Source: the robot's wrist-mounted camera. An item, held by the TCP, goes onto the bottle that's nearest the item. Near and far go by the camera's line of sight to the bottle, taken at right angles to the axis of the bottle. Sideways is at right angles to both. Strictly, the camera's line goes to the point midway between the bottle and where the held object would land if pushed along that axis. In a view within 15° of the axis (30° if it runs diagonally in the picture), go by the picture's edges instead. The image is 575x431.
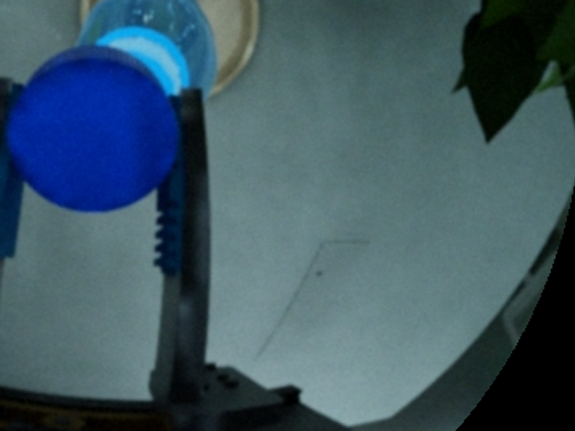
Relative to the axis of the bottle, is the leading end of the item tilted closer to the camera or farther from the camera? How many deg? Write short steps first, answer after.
Leading end at [94, 114]
20 mm back along its center line: [92, 146]
If it were straight, that would be at [73, 146]
The difference has a component of 8.3 px closer to the camera
At about 3.62 px/mm, that's 8.3 / 3.62 = 2.3 mm
Its tail end leans asin(2.3 / 20) = 7° that way, so its leading end points farther from the camera
Final answer: 7 degrees farther
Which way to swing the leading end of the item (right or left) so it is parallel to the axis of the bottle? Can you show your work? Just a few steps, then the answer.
Leading end at [94, 114]
20 mm back along its center line: [92, 146]
If it were straight, that would be at [73, 146]
The difference has a component of 16.0 px right
At about 4.27 px/mm, that's 16.0 / 4.27 = 3.7 mm
Its tail end leans asin(3.7 / 20) = 11° that way, so its leading end points left
Final answer: Right
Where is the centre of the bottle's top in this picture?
[126, 97]
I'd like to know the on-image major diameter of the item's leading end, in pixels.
141
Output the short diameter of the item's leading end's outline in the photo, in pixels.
131
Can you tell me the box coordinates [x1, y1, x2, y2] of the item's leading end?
[24, 44, 165, 174]
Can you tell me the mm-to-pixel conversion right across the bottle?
3.0
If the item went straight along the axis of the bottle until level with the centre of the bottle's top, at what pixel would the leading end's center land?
[109, 90]
